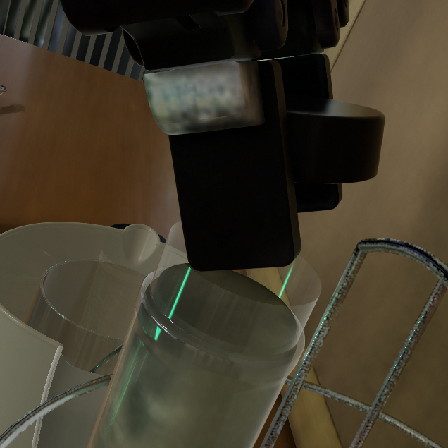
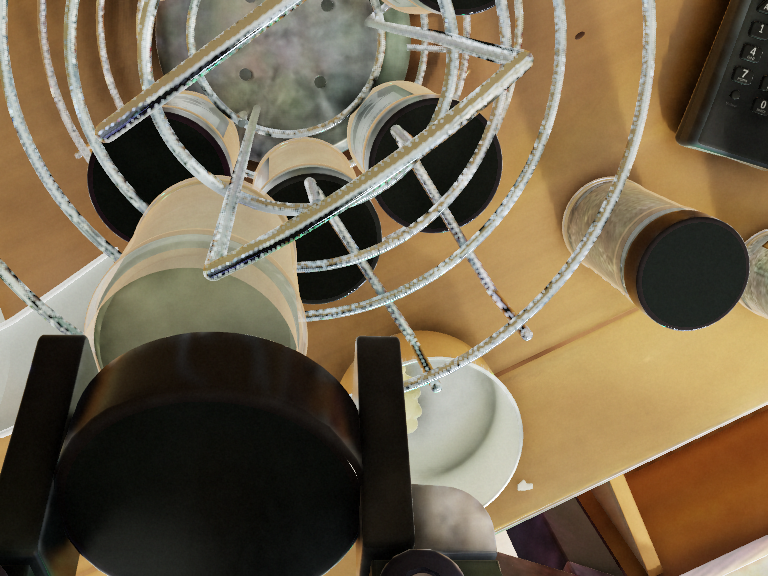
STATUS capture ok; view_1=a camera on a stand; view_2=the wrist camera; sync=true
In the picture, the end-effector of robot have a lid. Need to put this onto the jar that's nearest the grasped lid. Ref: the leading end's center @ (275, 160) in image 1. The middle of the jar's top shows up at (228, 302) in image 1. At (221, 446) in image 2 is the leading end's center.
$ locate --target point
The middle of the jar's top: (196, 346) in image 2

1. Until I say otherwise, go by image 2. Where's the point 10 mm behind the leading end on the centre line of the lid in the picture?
(214, 494)

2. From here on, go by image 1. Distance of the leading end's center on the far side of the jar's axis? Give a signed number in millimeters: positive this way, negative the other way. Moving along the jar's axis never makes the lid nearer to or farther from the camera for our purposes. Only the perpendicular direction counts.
-6.5

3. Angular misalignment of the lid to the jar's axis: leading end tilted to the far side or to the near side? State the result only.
Near side

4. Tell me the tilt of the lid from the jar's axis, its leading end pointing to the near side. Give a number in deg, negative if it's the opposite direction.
6

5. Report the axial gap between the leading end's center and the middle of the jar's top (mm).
40.3

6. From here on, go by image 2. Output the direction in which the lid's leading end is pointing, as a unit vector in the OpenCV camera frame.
[-0.06, -0.55, 0.83]

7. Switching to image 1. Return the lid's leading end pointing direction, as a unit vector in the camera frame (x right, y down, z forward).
[-0.11, 0.93, 0.35]

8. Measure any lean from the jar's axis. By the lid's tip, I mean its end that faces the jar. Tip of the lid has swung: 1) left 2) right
2

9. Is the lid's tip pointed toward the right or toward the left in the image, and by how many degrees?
Toward the right, 16°

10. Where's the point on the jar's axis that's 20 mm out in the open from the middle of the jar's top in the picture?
(256, 234)

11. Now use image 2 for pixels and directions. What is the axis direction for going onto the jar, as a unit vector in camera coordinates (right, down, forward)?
[-0.13, -0.30, 0.95]

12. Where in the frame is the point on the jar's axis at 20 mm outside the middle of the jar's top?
(187, 387)

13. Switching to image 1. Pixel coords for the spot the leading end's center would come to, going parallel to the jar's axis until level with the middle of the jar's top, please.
(215, 310)

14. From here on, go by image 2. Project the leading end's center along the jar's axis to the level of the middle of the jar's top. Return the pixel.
(231, 351)

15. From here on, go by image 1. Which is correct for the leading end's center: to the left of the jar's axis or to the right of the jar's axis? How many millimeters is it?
2.2 mm left

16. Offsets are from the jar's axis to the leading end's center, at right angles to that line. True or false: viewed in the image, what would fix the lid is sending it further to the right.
True

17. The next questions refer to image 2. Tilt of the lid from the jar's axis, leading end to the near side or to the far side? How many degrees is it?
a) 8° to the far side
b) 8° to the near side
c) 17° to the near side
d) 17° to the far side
c
